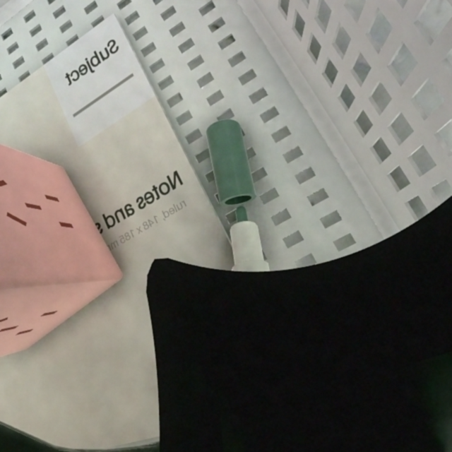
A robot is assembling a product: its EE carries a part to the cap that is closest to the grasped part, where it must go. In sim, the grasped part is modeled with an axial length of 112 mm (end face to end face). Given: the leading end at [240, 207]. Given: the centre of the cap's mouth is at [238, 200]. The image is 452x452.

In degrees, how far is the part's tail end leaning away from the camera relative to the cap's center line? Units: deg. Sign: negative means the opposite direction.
-16.2

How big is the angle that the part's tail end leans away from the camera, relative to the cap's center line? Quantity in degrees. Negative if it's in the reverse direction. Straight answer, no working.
-16.2

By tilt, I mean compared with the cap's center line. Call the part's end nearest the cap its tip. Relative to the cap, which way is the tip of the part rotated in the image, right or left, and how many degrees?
Right, 2.4 degrees
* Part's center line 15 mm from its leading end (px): [246, 244]
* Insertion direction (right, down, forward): [-0.19, -0.96, 0.20]
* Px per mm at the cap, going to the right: 2.7
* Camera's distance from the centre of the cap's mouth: 12.7 cm
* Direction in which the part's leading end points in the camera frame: [-0.12, -0.88, 0.46]
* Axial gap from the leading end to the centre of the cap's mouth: 3.4 mm
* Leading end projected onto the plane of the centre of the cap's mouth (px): [238, 198]
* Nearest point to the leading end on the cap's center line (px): [240, 208]
